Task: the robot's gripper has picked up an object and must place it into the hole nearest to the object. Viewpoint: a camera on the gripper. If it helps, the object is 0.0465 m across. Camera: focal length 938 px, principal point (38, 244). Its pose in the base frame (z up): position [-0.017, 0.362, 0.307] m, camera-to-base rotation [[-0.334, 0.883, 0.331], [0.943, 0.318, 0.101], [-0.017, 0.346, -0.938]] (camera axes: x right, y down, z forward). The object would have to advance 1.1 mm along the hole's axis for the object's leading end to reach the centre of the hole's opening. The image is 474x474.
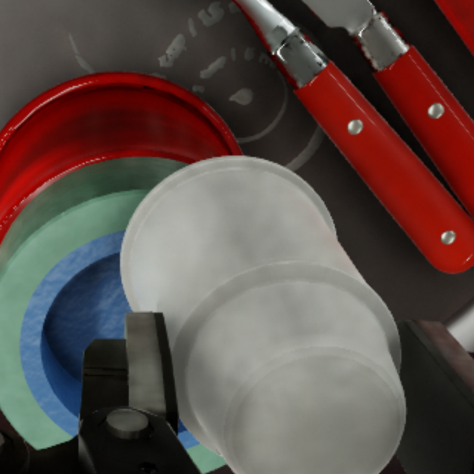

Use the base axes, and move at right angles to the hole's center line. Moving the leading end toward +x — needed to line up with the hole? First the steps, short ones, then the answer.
Move to the right ≈ -22.9 mm, along [-0.63, 0.78, 0.00]
Move away from the viewer ≈ 15.2 mm, along [0.78, 0.63, 0.00]
x: -22.9 × -0.63 + 15.2 × 0.78 = 26.3 mm
Answer: yes
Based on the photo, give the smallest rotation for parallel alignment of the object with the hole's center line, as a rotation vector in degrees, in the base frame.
[1, 0, 0]
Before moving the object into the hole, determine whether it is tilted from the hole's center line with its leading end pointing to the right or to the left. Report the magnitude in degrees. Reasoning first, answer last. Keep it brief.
Leading end at (227, 259)
50 mm back along its center line: (282, 366)
If it were straight, that would be at (278, 366)
The difference has a component of 4.1 px to the right
At about 6.1 px/mm, that's 4.1 / 6.1 = 0.7 mm
Its back end leans asin(0.7 / 50) = 1° that way, so its leading end points to the left
Answer: 1° left
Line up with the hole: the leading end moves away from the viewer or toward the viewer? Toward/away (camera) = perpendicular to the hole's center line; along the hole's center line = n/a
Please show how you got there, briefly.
Leading end at (227, 259), hole at (146, 347)
Gap along the axis ≈ 1.1 mm
Pushed straight in, it lands at (226, 257)
Its miss has a component of 62.4 px toward the viewer
Scale that way ≈ 4.1 px/mm
Offset = 62.4 / 4.1 = 15.2 mm
Answer: away
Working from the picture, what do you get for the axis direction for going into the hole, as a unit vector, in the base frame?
[0.00, 0.00, -1.00]
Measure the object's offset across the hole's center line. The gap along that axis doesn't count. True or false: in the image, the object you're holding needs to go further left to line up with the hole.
True
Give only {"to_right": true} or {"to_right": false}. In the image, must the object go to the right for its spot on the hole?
{"to_right": false}
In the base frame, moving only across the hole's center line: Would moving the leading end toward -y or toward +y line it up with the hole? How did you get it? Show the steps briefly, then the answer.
Move to the right ≈ -22.9 mm, along [-0.63, 0.78, 0.00]
Move away from the viewer ≈ 15.2 mm, along [0.78, 0.63, 0.00]
y: -22.9 × 0.78 + 15.2 × 0.63 = -8.3 mm
Answer: -y
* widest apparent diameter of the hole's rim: 212 px
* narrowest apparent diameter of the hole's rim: 189 px
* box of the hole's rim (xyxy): [40, 248, 252, 438]
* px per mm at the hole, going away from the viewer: 4.0
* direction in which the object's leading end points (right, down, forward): [0.00, -0.35, 0.94]
